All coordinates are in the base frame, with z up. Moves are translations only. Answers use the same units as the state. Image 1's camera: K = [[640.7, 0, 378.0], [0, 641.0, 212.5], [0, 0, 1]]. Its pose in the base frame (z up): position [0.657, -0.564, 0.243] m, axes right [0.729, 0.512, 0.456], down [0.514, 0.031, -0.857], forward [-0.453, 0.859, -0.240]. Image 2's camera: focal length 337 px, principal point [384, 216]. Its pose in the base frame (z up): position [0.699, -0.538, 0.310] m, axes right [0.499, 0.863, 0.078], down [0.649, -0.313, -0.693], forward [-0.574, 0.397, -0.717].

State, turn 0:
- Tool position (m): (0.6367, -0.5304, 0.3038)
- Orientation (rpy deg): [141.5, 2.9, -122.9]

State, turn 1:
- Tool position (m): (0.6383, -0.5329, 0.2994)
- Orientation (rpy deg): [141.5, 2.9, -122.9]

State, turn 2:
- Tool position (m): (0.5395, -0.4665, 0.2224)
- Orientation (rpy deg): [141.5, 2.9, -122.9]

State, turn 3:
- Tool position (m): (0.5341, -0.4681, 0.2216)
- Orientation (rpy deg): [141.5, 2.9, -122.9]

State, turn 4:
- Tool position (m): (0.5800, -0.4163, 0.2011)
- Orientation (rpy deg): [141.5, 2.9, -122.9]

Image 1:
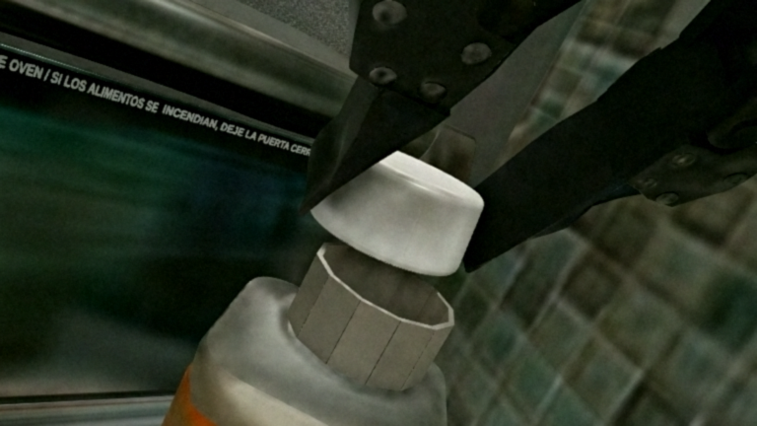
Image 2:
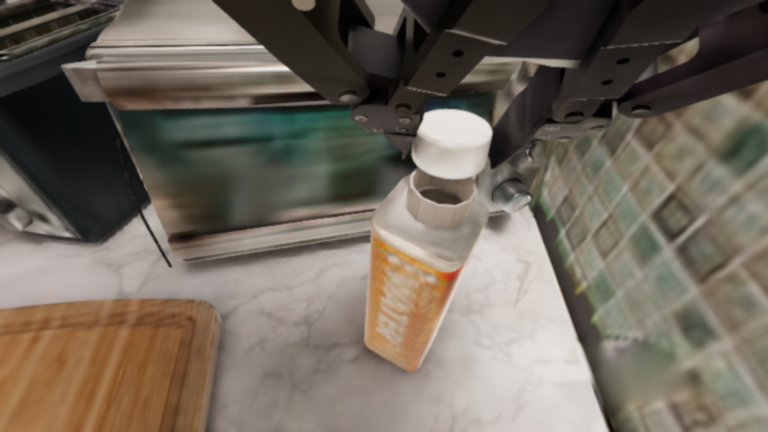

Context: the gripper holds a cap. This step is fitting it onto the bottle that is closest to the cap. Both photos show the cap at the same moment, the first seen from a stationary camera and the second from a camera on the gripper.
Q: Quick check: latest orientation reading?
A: [141.5, 2.9, -122.9]
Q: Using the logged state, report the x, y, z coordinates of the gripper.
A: (0.5800, -0.4163, 0.2011)
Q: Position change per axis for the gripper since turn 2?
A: (0.0405, 0.0502, -0.0213)
